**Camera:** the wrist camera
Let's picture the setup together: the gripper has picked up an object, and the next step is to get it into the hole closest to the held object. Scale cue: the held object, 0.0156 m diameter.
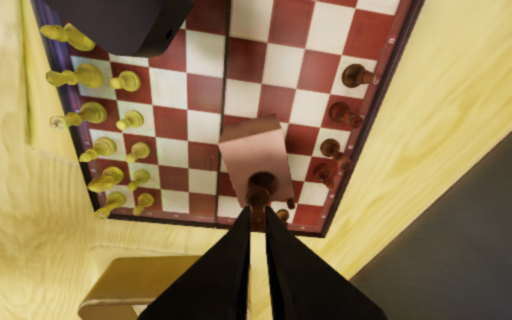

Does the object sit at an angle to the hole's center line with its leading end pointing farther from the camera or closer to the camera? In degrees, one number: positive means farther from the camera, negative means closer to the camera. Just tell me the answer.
1
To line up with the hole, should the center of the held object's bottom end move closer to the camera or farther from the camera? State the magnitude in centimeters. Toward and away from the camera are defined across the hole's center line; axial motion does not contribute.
Closer, 0.26 cm
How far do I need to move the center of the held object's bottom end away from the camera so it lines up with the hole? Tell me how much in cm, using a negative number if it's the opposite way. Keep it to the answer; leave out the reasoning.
-0.26
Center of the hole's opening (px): (262, 184)
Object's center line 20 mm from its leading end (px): (257, 217)
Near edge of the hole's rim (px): (262, 171)
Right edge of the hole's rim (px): (278, 184)
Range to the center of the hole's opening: 13.2 cm
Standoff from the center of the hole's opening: 0.84 cm
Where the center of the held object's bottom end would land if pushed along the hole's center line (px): (257, 188)
